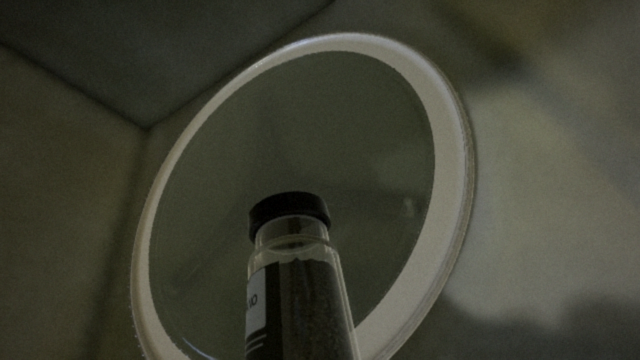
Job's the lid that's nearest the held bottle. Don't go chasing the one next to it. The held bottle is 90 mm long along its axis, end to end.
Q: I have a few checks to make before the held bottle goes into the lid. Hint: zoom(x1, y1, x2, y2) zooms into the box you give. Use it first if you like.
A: zoom(170, 120, 410, 360)
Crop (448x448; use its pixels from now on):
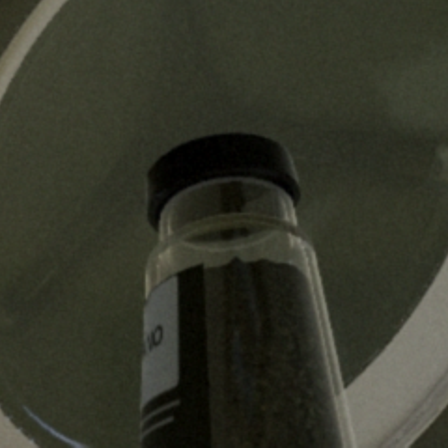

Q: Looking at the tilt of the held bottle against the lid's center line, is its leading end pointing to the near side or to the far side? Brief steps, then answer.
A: If it were straight, the held bottle would be seen about 64° from end-on
It's seen about 57° from end-on
Its tail end leans 64 - 57 = 7° to the near side, so its leading end points to the far side
Answer: Far side

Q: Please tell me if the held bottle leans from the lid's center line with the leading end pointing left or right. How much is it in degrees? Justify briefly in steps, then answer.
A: Leading end at [228, 217]
50 mm back along its center line: [245, 416]
If it were straight, that would be at [259, 419]
The difference has a component of 12.9 px left
At about 4.63 px/mm, that's 12.9 / 4.63 = 2.8 mm
Its tail end leans asin(2.8 / 50) = 3° that way, so its leading end points right
Answer: Right, 3°

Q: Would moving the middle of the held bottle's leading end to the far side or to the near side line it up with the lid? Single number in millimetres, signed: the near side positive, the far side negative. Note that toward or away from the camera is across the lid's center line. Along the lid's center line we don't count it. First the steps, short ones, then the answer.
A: Leading end at [228, 217], lid at [226, 209]
Gap along the axis ≈ 3.9 mm
Pushed straight in, it lands at [226, 205]
Its miss has a component of 3.9 px to the near side
Scale that way ≈ 1.62 px/mm
Offset = 3.9 / 1.62 = 2.4 mm
Answer: -2.4
